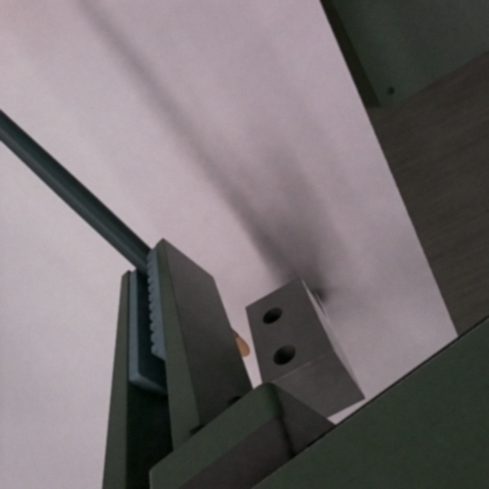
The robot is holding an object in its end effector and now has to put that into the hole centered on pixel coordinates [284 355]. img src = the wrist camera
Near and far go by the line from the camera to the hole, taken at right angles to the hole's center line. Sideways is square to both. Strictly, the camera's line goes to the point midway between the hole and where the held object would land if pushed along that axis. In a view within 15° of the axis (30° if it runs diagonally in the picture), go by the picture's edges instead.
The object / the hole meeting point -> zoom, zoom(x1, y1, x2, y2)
zoom(210, 320, 330, 440)
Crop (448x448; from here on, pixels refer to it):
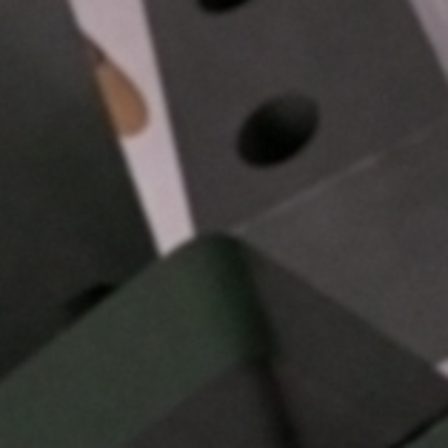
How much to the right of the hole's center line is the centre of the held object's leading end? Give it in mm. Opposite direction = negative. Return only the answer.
-10.5
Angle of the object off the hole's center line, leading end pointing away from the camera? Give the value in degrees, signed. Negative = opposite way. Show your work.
If it were straight, the object would be seen about 50° from end-on
It's seen about 64° from end-on
Its rear end leans 64 - 50 = 14° further from the camera, so its leading end points nearer to the camera
So: -14
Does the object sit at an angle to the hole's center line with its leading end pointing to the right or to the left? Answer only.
right
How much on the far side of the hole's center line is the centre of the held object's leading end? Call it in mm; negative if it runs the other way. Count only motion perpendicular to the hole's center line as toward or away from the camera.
-1.7
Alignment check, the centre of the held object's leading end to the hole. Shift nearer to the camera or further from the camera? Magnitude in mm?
1.7 mm further
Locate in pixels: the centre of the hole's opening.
[277, 130]
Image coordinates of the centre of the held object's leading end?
[141, 132]
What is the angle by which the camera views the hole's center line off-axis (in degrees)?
47
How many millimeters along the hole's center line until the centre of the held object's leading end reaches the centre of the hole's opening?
12.2 mm
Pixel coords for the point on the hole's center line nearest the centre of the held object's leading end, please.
[219, 53]
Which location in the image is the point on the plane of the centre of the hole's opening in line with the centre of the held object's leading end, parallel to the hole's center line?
[203, 208]
